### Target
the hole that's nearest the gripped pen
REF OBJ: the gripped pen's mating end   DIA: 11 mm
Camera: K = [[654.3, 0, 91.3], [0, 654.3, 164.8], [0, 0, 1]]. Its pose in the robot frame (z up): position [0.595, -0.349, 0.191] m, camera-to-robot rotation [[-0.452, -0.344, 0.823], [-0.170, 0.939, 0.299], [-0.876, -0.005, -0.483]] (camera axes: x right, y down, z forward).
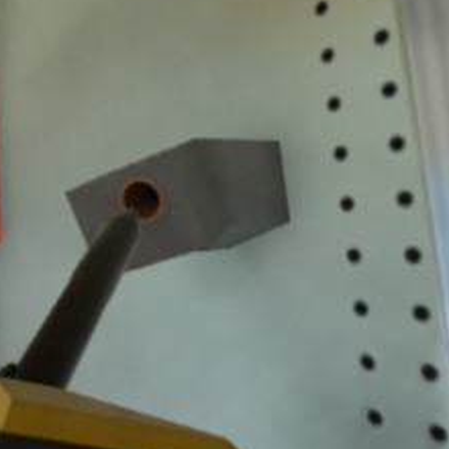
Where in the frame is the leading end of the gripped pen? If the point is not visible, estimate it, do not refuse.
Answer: (132, 212)
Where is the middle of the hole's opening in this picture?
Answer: (141, 200)
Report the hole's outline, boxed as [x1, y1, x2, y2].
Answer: [123, 181, 159, 219]
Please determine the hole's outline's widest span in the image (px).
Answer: 40 px
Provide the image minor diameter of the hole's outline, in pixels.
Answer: 35 px
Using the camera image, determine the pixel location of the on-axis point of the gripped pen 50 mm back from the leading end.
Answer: (89, 289)
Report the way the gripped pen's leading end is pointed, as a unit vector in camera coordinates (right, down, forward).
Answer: [0.27, -0.30, 0.91]
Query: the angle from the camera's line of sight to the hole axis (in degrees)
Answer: 27°
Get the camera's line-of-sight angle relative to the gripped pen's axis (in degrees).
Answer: 25°
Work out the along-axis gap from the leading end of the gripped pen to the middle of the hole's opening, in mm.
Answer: 17.7 mm
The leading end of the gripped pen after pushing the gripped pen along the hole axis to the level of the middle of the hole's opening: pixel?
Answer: (153, 198)
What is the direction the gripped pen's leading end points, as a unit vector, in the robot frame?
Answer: [0.74, -0.06, -0.67]
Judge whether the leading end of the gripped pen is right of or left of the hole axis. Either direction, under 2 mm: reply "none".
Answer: right
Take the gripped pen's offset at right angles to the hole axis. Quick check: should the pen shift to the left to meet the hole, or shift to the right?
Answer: It should shift to the left.
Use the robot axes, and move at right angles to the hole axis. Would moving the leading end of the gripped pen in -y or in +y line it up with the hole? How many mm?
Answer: +y, 2.1 mm
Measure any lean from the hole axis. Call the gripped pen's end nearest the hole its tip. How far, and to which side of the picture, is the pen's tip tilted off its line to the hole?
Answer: 11° to the left
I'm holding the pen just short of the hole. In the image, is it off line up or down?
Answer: up
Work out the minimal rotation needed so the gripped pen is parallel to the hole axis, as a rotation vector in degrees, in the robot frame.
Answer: [3, 12, 2]
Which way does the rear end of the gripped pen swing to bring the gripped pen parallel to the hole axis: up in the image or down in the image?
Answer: up
